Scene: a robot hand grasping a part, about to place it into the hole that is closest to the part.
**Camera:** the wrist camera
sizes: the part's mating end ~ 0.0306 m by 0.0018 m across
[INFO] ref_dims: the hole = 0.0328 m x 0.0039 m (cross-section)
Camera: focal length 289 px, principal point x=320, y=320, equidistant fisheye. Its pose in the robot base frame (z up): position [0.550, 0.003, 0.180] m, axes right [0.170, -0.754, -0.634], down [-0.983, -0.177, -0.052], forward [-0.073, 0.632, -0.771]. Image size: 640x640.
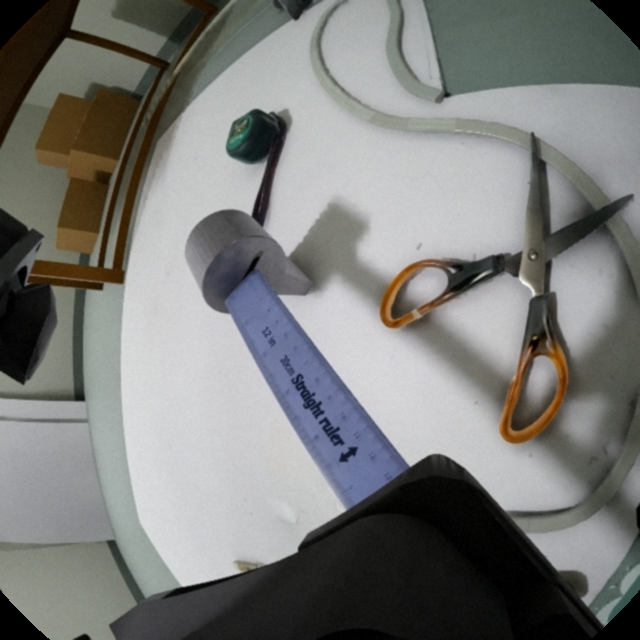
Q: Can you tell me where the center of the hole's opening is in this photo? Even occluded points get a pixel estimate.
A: x=246, y=278
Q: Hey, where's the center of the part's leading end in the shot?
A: x=239, y=284
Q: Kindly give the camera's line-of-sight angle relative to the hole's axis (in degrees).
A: 44°
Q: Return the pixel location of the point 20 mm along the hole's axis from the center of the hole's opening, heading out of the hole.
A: x=260, y=297
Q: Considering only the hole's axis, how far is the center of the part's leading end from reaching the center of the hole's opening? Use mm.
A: 1.0 mm
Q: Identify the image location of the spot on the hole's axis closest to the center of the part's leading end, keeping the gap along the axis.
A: x=246, y=279
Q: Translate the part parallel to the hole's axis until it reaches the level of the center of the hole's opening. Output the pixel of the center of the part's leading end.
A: x=239, y=283
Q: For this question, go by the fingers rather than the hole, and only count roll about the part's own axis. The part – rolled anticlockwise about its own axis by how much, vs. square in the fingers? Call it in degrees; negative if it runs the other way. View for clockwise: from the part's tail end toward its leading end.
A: -2
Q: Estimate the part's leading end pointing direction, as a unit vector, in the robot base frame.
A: [0.48, 0.87, -0.10]
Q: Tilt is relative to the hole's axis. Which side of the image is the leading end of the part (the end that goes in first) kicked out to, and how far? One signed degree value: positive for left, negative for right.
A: -2°
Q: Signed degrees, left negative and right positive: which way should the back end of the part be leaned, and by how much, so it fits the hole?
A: +2°
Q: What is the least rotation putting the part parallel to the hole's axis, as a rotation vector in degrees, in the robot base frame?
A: [5, -3, -1]
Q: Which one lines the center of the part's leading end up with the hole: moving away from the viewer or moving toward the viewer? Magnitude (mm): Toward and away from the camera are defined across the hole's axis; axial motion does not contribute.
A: toward, 0.3 mm
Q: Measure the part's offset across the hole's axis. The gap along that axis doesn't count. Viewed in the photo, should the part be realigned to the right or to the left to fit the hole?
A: Right
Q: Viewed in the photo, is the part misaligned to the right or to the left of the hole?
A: Left
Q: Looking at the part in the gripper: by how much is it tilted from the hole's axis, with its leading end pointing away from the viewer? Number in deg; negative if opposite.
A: 5
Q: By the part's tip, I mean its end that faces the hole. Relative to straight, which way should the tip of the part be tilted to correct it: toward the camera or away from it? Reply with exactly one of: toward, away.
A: toward
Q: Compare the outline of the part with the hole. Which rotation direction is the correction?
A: Counterclockwise
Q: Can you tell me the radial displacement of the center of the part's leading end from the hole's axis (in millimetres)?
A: 5.7 mm
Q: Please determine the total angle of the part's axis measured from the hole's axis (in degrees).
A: 6°
